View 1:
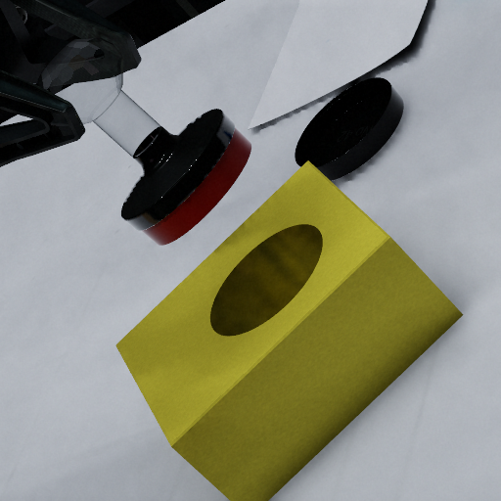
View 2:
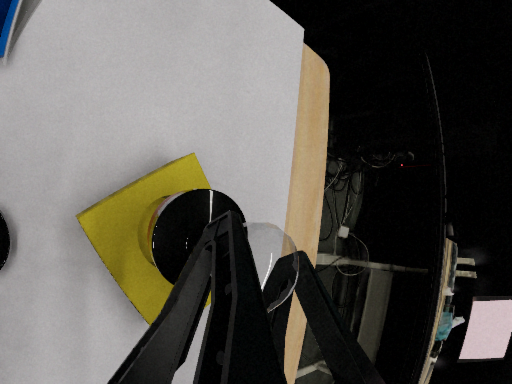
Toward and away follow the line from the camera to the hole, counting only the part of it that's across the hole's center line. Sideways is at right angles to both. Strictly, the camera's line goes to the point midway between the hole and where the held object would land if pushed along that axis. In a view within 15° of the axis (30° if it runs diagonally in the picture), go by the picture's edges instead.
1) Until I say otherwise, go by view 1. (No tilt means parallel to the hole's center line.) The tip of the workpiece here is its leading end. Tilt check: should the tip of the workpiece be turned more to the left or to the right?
left
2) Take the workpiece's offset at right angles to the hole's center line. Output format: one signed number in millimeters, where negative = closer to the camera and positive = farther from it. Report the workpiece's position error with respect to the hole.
4.5
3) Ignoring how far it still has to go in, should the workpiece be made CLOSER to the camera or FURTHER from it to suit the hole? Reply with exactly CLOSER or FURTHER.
CLOSER
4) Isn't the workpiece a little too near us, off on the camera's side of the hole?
No
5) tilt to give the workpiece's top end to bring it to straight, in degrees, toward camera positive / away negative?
+8°
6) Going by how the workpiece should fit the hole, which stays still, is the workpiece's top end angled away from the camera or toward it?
The top end is angled 8 degrees away from the camera.
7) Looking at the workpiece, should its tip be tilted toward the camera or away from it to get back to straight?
away
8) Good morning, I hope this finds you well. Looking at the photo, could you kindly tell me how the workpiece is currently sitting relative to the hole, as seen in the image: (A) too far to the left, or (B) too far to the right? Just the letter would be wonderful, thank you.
B
